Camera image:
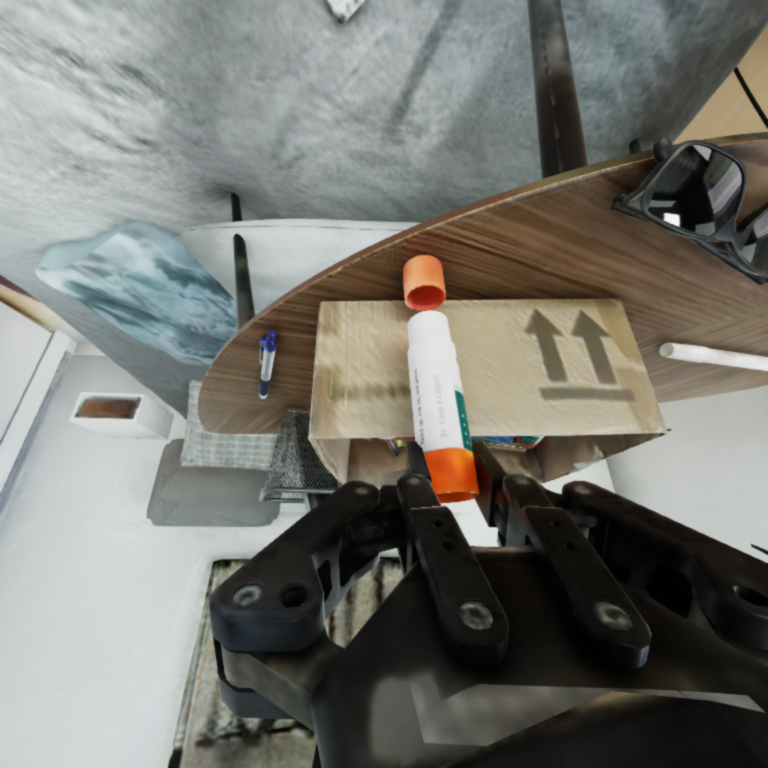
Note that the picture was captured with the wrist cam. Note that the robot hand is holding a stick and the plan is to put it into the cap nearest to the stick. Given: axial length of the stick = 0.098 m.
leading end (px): (427,324)
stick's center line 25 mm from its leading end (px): (432,359)
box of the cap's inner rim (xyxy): [406, 285, 444, 310]
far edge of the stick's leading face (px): (428,336)
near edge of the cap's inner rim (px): (423,285)
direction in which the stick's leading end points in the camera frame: [-0.04, -0.87, 0.49]
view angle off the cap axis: 51°
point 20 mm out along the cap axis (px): (427,324)
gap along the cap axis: 25 mm
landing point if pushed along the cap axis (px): (424,290)
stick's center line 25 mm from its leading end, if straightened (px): (431,361)

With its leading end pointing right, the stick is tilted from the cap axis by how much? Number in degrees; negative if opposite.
-1

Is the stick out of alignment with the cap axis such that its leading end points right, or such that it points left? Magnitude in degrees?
1° left

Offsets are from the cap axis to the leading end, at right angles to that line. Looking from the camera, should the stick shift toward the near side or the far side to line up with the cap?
Far side

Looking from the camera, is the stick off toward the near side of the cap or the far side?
Near side

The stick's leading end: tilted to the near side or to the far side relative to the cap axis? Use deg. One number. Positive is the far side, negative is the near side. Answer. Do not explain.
+4

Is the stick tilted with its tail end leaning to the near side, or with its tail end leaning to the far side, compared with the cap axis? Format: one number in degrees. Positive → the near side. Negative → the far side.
+4
